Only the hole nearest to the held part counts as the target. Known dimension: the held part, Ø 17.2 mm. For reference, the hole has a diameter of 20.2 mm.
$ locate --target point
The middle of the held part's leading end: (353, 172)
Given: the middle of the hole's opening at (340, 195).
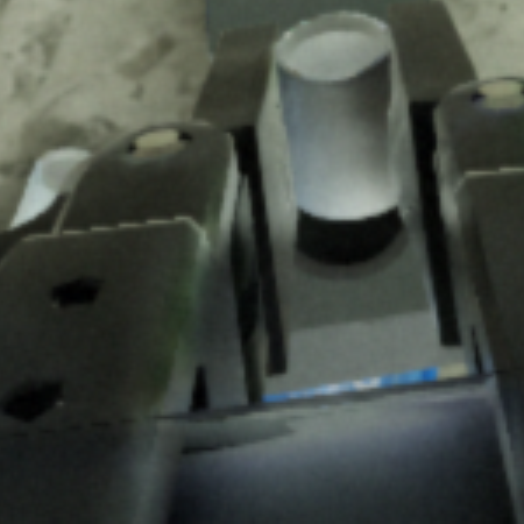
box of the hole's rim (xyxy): [274, 131, 406, 265]
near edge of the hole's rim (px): (338, 266)
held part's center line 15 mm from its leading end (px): (337, 63)
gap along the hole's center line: 33.2 mm
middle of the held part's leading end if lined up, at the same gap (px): (342, 75)
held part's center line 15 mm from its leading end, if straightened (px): (356, 107)
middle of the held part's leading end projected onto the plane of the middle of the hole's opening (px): (349, 286)
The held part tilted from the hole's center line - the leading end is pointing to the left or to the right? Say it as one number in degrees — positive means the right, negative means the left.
9
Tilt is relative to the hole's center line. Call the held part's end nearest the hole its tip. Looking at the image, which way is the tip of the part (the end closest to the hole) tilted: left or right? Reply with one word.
right
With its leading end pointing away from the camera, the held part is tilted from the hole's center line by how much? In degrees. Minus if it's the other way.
-25
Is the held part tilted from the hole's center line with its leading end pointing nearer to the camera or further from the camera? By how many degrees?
nearer, 25 deg
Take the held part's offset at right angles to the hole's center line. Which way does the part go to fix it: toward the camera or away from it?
Away from the camera, 12.8 mm.
